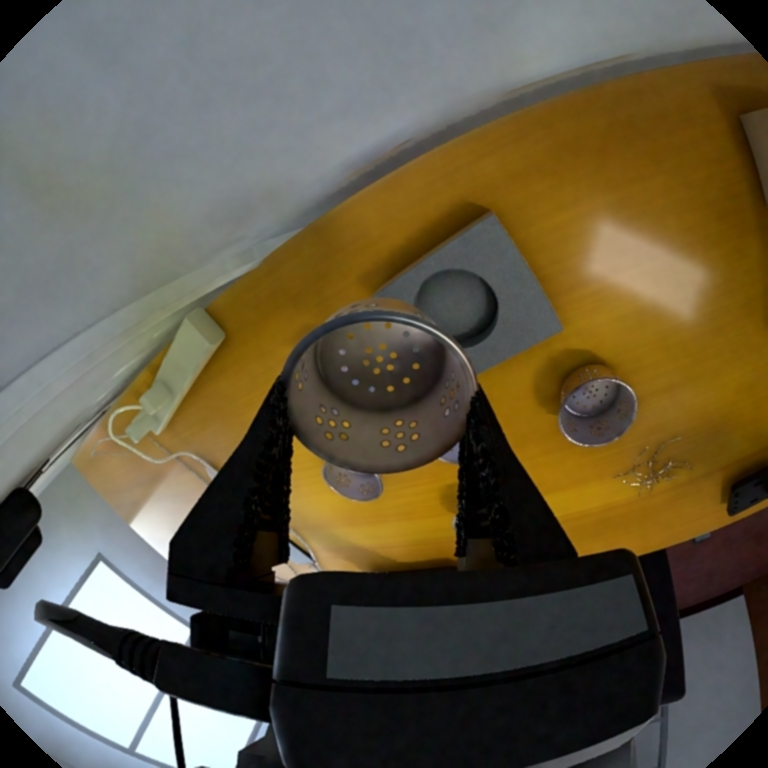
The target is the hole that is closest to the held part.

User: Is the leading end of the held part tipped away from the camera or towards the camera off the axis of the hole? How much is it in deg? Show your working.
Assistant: If it were straight, the held part would be seen about 34° from end-on
It's seen about 30° from end-on
Its back end leans 34 - 30 = 4° towards the camera, so its leading end points away from the camera
Answer: away, 4 degrees
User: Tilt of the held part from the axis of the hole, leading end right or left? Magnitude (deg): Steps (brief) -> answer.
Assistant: Leading end at [379, 358]
30 mm back along its center line: [378, 397]
If it were straight, that would be at [358, 396]
The difference has a component of 19.9 px right
At about 2.62 px/mm, that's 19.9 / 2.62 = 7.6 mm
Its back end leans asin(7.6 / 30) = 15° that way, so its leading end points left
Answer: left, 15 degrees
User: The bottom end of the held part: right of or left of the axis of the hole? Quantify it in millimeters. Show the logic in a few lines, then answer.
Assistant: Leading end at [379, 358], hole at [455, 310]
Gap along the axis ≈ 108.6 mm
Pushed straight in, it lands at [421, 286]
Its miss has a component of 40.8 px left
Scale that way ≈ 1.38 px/mm
Offset = 40.8 / 1.38 = 29.6 mm
Answer: left, 29.6 mm
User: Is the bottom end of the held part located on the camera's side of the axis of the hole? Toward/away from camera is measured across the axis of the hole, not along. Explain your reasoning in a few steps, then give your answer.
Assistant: Leading end at [379, 358], hole at [455, 310]
Gap along the axis ≈ 108.6 mm
Pushed straight in, it lands at [421, 286]
Its miss has a component of 9.6 px towards the camera
Scale that way ≈ 1.27 px/mm
Offset = 9.6 / 1.27 = 7.6 mm
Answer: yes
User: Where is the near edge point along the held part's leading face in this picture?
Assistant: [398, 298]
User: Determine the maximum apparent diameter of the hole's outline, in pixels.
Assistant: 86 px
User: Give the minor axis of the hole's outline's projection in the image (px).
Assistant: 79 px
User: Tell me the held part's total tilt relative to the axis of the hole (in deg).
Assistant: 15 degrees
